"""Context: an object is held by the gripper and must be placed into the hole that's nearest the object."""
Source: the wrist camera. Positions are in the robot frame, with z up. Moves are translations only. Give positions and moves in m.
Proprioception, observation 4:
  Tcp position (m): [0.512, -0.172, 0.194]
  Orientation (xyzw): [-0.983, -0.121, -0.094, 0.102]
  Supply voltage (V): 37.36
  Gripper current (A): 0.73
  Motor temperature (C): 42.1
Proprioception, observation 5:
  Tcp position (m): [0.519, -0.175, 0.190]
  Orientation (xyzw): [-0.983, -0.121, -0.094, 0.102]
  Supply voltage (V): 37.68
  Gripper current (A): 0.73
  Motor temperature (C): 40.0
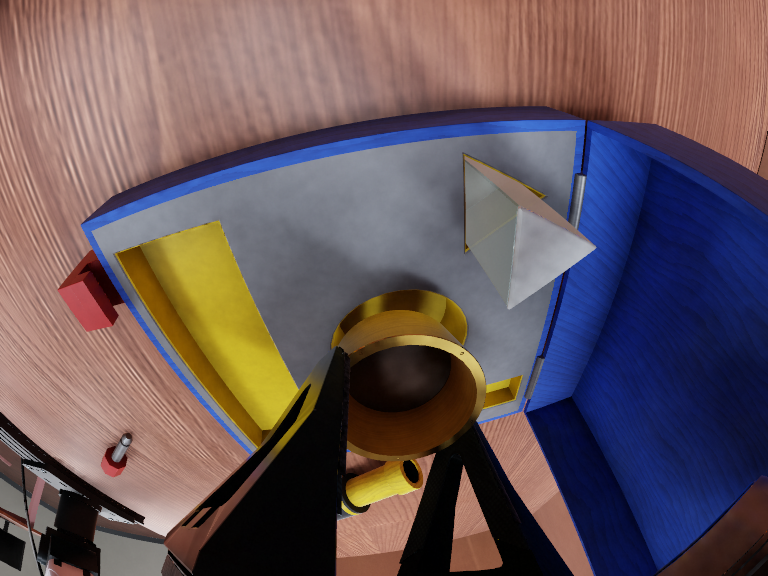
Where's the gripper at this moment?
[0.519, -0.175, 0.190]

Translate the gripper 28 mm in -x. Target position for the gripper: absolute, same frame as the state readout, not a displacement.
[0.491, -0.175, 0.190]

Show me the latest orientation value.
[-0.983, -0.121, -0.094, 0.102]

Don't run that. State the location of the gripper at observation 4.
[0.512, -0.172, 0.194]
